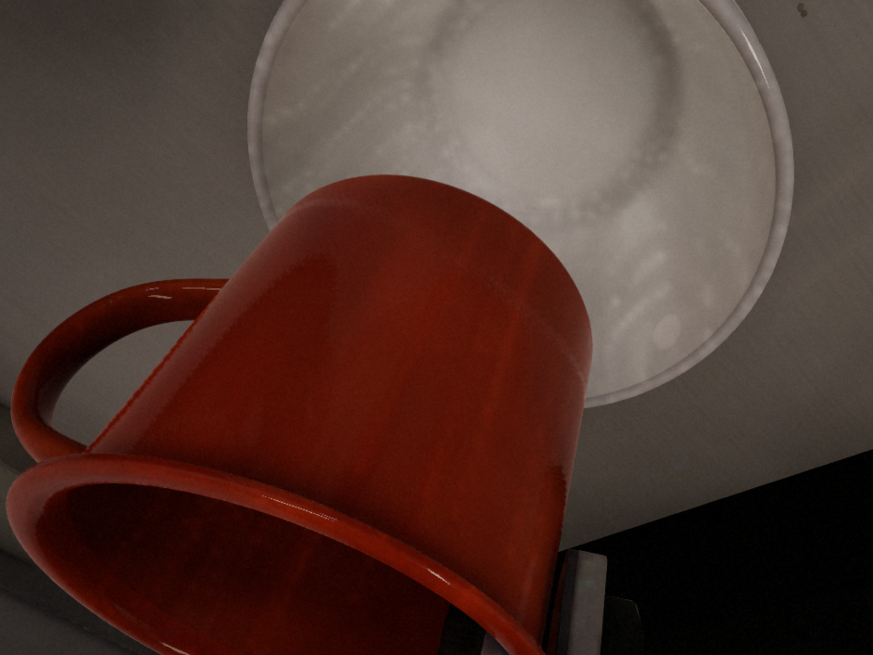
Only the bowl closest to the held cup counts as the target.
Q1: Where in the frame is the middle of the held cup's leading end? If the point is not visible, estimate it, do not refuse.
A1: (427, 325)

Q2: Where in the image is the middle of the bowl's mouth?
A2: (500, 227)

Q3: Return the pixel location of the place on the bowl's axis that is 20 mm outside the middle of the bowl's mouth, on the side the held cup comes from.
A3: (481, 276)

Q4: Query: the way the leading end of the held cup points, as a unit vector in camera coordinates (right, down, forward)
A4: [0.26, -0.76, 0.60]

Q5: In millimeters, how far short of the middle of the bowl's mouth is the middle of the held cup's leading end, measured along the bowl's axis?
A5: 28 mm

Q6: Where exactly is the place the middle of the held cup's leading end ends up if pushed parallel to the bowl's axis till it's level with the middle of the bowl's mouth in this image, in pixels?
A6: (456, 257)

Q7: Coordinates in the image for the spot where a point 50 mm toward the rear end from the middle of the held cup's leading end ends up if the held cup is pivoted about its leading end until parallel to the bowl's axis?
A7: (354, 494)

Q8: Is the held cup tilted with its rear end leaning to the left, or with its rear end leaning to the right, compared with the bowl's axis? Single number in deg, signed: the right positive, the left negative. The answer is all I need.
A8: -1

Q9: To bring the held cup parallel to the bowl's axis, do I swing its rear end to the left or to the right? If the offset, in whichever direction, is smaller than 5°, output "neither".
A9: neither

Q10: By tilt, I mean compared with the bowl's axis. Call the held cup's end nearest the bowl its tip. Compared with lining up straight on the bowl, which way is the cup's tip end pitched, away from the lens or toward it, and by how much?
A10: Toward the lens, 2°

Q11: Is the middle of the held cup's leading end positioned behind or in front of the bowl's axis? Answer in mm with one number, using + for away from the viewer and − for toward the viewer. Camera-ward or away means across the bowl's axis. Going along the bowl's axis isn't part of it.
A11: +14
